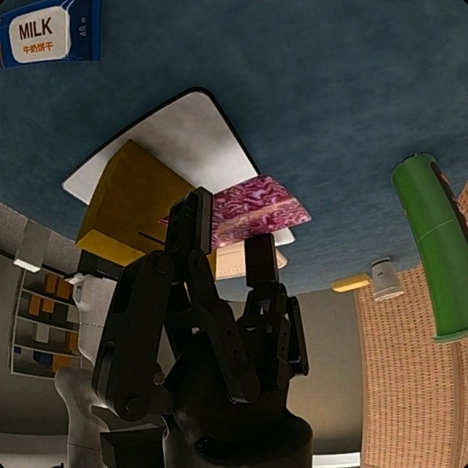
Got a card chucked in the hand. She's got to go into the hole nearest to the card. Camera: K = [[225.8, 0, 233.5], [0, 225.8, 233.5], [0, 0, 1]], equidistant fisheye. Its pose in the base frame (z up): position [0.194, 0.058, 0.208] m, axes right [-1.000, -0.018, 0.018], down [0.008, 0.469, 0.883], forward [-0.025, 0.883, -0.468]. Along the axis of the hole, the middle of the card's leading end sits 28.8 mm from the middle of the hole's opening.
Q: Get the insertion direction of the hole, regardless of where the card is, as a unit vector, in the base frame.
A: [0.80, 0.59, 0.00]
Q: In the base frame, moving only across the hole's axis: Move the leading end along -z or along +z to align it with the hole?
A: -z
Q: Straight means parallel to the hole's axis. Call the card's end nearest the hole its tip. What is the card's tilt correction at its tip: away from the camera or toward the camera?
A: The tip needs 6° toward the camera.
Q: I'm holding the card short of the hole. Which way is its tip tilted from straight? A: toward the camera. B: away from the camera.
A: B
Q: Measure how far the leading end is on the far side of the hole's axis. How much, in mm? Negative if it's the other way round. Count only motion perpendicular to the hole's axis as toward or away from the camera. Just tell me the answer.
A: -2.9
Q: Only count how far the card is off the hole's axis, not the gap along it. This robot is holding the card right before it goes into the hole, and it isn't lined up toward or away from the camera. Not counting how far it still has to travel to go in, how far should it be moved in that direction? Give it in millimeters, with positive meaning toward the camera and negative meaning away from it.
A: -2.9 mm
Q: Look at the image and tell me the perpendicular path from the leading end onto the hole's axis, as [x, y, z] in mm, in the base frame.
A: [-1.4, 1.9, -1.7]
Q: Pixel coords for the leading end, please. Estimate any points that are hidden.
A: [186, 236]
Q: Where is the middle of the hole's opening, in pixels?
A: [165, 244]
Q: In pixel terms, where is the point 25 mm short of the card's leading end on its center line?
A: [209, 227]
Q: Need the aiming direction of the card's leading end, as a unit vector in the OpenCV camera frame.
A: [-0.77, 0.24, 0.59]
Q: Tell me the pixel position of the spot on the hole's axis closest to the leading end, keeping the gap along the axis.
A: [189, 235]
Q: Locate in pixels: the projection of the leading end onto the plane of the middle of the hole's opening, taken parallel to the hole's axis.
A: [163, 245]
